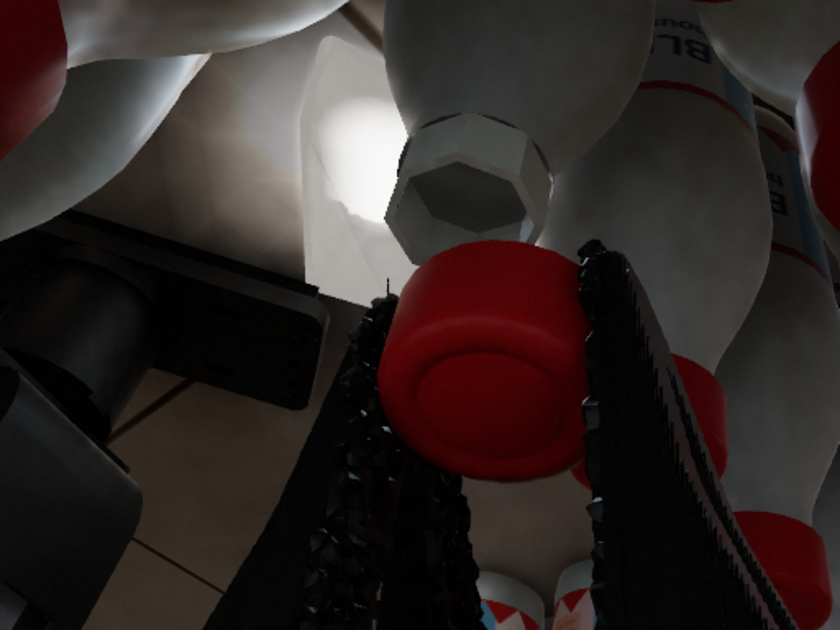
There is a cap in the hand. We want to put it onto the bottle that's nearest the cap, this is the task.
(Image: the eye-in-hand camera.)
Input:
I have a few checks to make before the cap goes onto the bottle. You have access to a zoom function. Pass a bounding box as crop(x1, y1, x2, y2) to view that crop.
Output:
crop(280, 40, 760, 520)
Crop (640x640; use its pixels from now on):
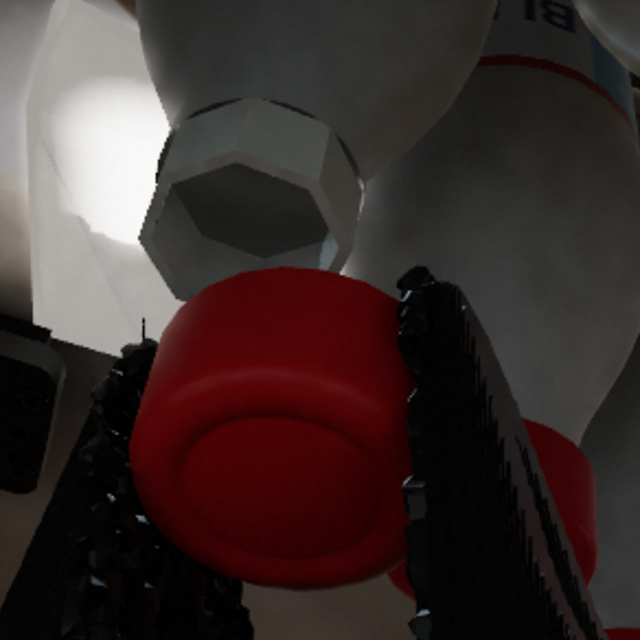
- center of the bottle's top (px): (242, 243)
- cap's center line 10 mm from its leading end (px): (286, 460)
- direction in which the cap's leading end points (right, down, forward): [0.20, -0.63, 0.75]
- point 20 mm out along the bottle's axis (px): (208, 366)
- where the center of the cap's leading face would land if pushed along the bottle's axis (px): (323, 266)
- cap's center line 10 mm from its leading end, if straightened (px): (285, 465)
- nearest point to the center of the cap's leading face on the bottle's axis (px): (209, 363)
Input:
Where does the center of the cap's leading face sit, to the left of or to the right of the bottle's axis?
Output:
right
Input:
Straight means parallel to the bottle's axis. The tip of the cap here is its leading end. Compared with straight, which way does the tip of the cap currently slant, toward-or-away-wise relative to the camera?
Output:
Away from the camera
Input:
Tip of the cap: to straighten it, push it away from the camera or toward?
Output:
Toward
